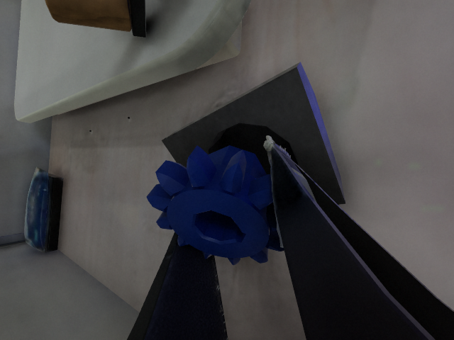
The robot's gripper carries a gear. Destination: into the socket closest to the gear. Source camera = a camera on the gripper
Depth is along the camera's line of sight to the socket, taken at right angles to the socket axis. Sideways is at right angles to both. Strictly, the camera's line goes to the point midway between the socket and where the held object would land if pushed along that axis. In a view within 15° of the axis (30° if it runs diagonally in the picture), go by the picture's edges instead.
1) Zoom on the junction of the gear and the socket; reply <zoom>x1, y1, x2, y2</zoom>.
<zoom>100, 60, 300, 260</zoom>
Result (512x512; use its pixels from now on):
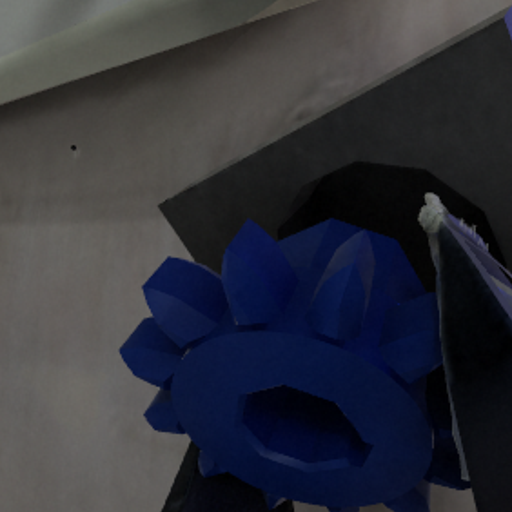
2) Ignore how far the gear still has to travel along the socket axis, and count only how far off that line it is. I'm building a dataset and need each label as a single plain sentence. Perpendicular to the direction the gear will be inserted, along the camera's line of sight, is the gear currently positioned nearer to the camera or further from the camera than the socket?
It is positioned nearer to the camera.
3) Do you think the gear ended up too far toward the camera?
Yes
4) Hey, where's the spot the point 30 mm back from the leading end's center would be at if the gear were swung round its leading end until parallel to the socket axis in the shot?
(264,416)
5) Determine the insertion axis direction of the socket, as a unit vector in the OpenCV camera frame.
[0.36, -0.52, 0.77]
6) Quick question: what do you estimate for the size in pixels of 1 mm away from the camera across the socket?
4.2
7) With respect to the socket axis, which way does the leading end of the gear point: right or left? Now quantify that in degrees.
left, 8°
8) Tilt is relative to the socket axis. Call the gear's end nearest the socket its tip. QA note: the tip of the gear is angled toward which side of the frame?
Left
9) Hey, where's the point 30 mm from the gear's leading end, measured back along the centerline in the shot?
(296,431)
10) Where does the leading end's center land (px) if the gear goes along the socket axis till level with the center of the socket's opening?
(365,254)
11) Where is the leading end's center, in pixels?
(343,289)
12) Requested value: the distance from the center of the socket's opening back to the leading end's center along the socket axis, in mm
13 mm
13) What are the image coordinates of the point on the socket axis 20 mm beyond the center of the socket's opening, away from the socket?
(350,338)
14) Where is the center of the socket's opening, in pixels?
(382,275)
